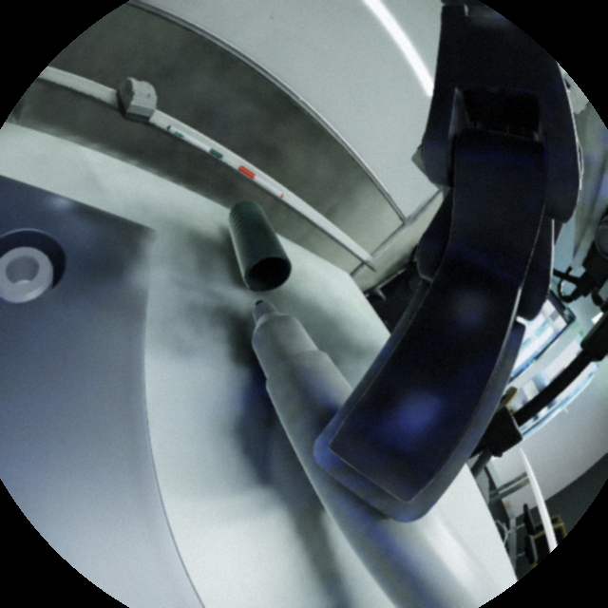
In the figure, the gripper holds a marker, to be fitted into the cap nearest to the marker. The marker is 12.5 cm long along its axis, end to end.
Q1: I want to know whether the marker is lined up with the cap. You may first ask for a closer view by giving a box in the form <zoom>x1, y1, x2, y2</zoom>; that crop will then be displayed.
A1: <zoom>190, 240, 340, 390</zoom>
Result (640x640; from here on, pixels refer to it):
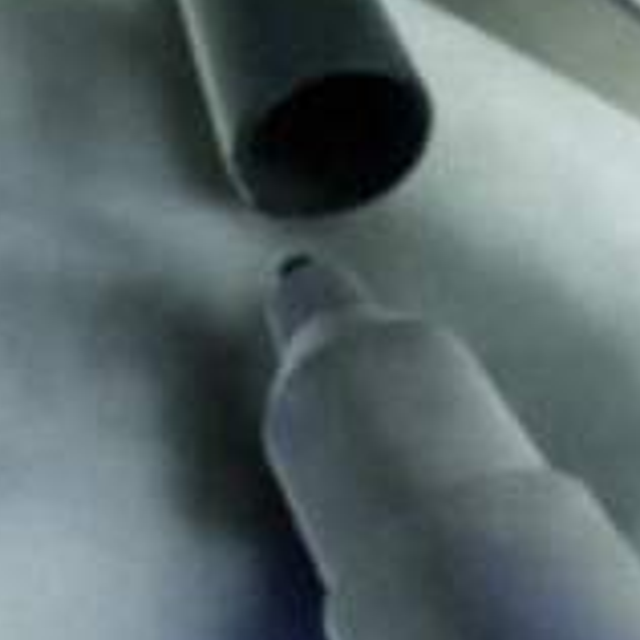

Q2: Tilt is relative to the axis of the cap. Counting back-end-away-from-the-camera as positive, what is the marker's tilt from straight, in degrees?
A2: -10 degrees

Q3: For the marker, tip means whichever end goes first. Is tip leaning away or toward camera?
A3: away

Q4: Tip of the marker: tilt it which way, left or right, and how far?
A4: 6° to the right

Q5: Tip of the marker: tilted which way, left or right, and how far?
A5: 6° to the left

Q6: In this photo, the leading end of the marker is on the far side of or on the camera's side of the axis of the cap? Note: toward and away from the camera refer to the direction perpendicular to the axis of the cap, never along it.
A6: Far side

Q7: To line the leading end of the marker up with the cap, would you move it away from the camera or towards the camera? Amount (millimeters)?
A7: Towards, 2.3 mm

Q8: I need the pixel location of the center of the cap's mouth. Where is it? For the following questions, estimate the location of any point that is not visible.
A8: (337, 146)

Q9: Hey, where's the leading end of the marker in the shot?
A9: (295, 266)

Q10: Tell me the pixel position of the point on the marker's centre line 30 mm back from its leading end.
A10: (460, 568)

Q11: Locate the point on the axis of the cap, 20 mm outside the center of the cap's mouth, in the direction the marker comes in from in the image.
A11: (417, 339)

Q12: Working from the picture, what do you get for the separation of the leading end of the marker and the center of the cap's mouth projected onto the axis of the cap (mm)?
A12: 8.2 mm

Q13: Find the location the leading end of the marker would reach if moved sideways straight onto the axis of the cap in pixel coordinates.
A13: (367, 218)

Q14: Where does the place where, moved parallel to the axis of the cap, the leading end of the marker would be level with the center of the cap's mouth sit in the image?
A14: (270, 192)

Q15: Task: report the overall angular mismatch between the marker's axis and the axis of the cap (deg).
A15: 12 degrees
